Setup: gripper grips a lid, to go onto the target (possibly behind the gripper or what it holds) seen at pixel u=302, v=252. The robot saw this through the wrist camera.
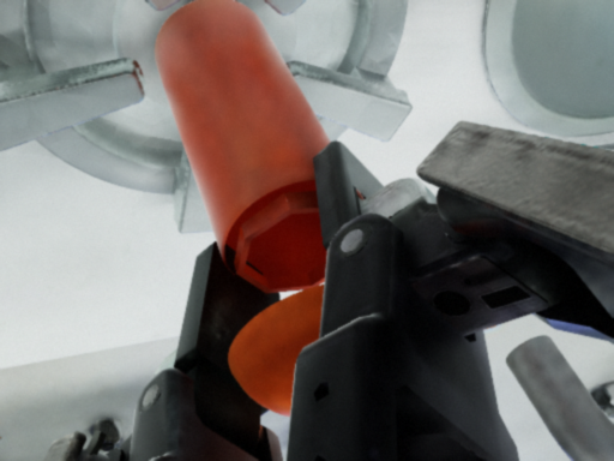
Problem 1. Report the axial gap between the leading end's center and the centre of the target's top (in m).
0.0223 m
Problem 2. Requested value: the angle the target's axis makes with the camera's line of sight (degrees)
53°
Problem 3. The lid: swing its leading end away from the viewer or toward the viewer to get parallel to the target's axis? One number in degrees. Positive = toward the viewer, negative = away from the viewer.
-1
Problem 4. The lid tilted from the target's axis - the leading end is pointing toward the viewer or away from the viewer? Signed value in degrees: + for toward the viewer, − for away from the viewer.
1
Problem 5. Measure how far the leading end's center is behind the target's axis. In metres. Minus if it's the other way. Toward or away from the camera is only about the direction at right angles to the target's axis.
-0.0028
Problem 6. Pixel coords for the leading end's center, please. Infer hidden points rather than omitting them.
(317, 335)
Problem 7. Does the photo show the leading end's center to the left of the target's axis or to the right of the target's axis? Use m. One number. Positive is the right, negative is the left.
-0.0027
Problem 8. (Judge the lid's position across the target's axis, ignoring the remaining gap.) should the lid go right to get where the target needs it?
yes
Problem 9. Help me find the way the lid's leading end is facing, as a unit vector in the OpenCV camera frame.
[-0.28, -0.74, 0.61]
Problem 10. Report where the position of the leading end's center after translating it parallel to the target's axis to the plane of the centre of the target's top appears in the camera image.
(287, 249)
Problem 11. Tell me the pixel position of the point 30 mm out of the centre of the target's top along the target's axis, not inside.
(345, 371)
